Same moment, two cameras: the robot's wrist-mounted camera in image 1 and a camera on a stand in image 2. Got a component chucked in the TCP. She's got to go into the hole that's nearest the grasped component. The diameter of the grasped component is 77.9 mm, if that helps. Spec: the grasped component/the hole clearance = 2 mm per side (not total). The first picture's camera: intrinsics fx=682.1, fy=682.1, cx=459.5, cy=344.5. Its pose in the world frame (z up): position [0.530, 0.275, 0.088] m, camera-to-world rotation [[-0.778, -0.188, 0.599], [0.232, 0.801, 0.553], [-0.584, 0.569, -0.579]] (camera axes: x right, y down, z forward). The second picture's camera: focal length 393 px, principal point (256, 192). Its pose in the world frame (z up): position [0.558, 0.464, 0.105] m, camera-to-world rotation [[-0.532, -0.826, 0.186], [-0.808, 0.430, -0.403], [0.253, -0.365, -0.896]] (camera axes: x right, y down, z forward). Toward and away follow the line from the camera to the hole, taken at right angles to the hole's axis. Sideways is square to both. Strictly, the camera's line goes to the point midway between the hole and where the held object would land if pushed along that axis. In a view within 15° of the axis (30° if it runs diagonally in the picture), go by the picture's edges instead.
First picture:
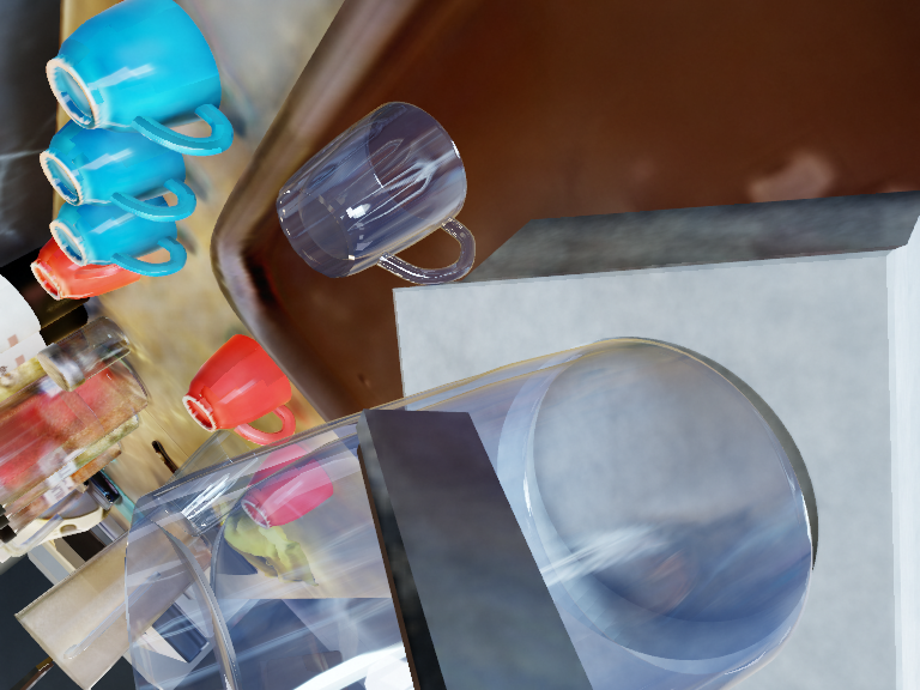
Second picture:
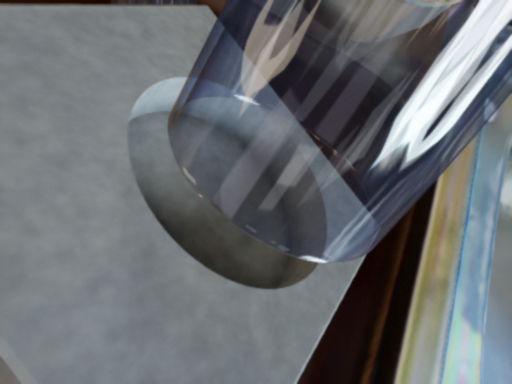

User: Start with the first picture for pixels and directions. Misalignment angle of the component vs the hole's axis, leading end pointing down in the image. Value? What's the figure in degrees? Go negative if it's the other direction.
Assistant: 0

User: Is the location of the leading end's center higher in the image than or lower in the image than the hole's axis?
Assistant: higher
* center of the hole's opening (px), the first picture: (635, 499)
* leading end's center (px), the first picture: (642, 506)
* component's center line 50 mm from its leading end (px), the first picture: (476, 574)
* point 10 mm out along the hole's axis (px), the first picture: (618, 513)
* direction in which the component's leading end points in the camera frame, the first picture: [0.78, -0.11, 0.62]
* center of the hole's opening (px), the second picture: (242, 172)
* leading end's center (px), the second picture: (279, 167)
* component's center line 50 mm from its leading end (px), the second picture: (375, 29)
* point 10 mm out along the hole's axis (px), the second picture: (260, 156)
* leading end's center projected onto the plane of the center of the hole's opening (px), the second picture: (258, 184)
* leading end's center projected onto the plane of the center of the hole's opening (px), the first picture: (659, 490)

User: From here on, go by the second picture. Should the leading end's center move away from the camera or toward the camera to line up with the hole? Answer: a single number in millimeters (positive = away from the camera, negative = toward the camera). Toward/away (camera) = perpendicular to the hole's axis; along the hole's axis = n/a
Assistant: -2.7

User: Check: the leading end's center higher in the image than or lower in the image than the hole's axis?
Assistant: lower

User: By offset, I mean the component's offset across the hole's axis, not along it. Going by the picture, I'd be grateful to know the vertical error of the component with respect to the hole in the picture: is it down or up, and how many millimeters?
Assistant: Down, 6.7 mm

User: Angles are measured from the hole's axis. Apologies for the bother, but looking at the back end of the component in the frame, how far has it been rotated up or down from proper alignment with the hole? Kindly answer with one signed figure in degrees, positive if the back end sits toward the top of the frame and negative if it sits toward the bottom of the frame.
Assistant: +14°

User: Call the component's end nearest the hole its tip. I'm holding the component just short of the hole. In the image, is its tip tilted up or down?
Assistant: Down
